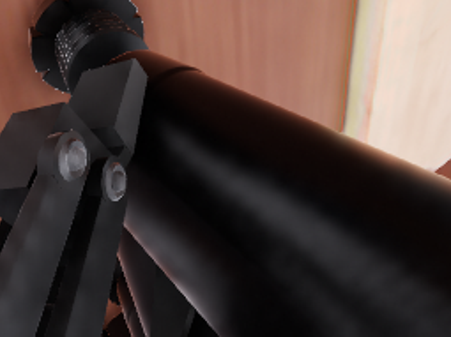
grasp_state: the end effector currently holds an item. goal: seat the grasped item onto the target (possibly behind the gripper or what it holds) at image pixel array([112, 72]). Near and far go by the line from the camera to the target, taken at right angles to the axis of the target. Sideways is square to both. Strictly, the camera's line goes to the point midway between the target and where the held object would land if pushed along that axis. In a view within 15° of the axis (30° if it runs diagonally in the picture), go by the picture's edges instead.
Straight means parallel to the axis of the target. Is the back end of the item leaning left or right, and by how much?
Right, 16°

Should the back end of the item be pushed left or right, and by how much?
Left, 16°

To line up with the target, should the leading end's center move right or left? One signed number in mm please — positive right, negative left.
+2.9

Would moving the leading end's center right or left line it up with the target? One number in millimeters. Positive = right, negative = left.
+2.9

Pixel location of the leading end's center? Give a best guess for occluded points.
(129, 115)

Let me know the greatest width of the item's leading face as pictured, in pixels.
145 px

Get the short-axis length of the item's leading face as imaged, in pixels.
96 px

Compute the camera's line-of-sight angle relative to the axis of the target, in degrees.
34 deg

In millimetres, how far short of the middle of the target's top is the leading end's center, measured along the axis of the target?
24.6 mm

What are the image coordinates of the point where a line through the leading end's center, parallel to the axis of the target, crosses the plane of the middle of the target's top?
(106, 77)

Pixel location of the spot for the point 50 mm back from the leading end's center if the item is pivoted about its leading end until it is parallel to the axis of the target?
(239, 292)
